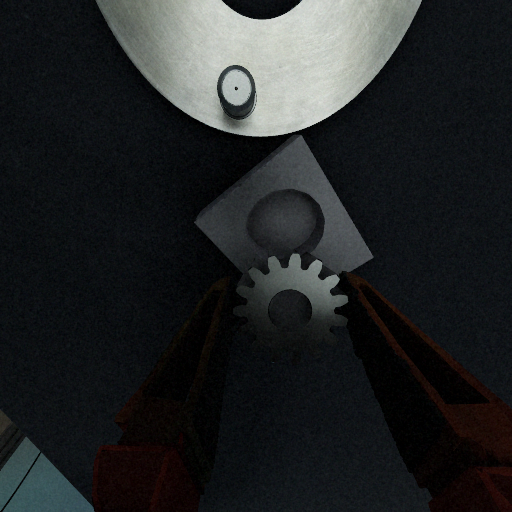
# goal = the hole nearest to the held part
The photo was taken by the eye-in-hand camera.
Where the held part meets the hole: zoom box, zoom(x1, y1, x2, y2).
zoom(130, 150, 360, 380)
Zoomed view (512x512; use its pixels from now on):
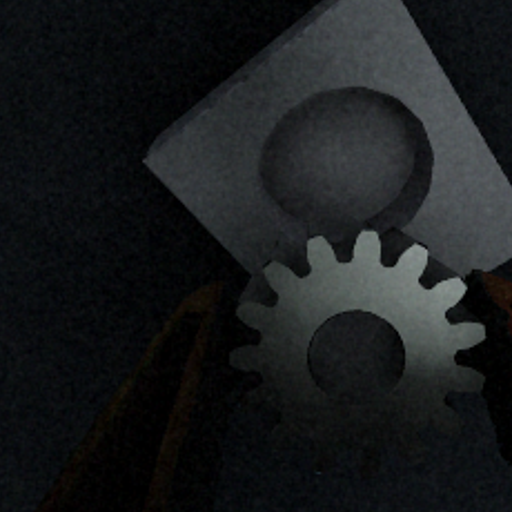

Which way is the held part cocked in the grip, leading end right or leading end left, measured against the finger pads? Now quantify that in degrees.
0 deg

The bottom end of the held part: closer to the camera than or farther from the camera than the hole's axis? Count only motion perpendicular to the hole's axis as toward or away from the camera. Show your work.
Leading end at (345, 315), hole at (345, 176)
Gap along the axis ≈ 30.1 mm
Pushed straight in, it lands at (327, 246)
Its miss has a component of 61.2 px farther from the camera
Scale that way ≈ 3.51 px/mm
Offset = 61.2 / 3.51 = 17.4 mm
Answer: farther

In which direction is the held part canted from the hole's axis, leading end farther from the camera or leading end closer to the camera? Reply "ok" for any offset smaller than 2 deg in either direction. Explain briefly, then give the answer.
If it were straight, the held part would be seen about 38° from end-on
It's seen about 16° from end-on
Its rear end leans 38 - 16 = 22° closer to the camera, so its leading end points farther from the camera
Answer: farther

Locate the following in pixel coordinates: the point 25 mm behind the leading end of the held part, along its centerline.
(355, 356)

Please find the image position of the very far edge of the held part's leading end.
(376, 407)

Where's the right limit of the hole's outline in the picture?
(432, 147)

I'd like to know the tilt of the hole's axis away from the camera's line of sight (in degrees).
23 deg

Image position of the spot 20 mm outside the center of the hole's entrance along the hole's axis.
(360, 210)

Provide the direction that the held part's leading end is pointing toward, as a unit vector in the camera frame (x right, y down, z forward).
[0.05, -0.11, 0.99]

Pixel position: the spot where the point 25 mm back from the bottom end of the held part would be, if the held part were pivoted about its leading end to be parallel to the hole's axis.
(367, 405)
